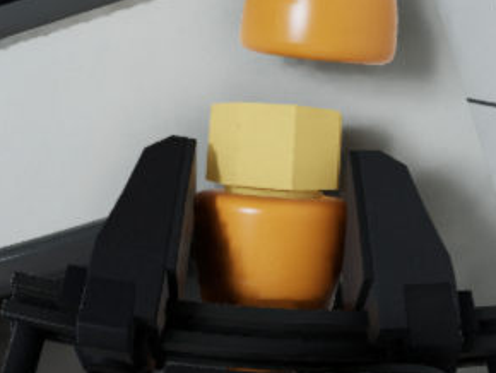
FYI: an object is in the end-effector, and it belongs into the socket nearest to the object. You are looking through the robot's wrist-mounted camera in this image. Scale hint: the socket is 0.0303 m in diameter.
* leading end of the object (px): (278, 110)
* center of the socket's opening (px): (315, 57)
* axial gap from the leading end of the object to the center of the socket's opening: 13.2 mm
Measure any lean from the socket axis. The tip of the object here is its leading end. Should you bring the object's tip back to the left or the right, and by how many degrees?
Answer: The right, 2°
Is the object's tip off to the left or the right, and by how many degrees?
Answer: The left, 2°
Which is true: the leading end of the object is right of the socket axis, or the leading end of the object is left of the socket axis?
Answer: left
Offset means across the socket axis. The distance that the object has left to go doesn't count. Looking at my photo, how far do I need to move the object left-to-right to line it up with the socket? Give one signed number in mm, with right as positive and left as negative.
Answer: +7.5 mm
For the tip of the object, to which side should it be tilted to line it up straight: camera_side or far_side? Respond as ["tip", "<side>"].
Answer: ["tip", "camera_side"]
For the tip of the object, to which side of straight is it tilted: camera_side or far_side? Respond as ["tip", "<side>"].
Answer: ["tip", "far_side"]
